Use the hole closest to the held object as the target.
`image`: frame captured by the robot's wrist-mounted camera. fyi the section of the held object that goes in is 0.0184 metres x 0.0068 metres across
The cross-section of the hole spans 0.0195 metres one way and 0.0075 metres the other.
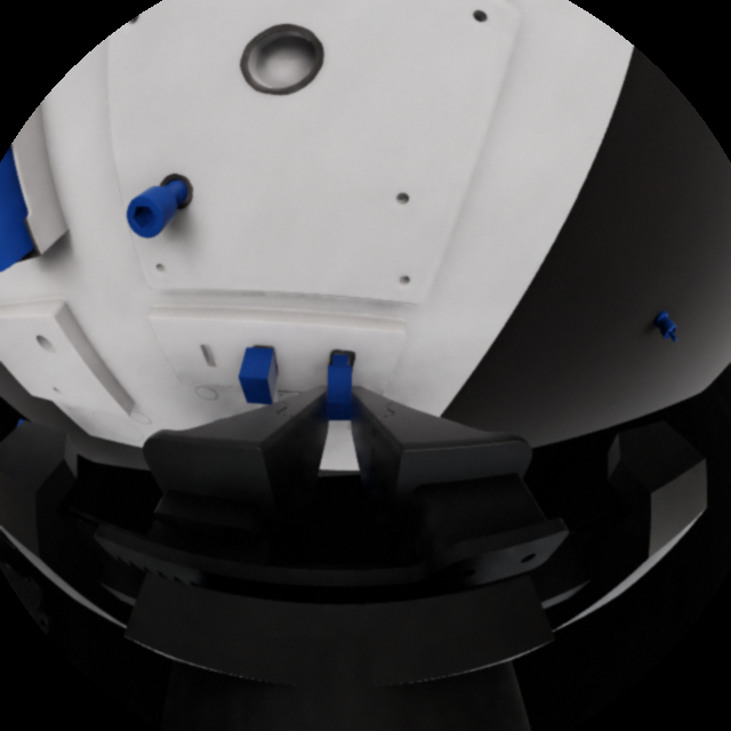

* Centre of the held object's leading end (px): (340, 371)
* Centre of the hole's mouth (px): (341, 366)
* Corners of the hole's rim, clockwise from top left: (334, 352), (351, 353), (346, 379), (331, 378)
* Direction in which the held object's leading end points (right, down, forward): [-0.05, -0.59, 0.81]
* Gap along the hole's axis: 3 mm
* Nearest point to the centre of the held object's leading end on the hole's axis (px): (341, 371)
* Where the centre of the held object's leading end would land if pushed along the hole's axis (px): (340, 366)
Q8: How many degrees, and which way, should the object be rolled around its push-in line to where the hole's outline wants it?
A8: 6° clockwise.
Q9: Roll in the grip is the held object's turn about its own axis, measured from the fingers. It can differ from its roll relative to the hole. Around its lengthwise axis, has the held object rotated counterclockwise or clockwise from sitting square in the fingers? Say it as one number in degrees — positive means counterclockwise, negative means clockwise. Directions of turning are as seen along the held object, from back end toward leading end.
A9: 0
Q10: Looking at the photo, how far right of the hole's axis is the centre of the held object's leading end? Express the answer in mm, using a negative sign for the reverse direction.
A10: 0
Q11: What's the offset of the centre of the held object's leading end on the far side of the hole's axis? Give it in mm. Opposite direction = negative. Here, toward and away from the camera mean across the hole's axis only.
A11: 0
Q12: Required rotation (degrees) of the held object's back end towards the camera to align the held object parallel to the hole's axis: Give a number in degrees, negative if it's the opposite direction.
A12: -16
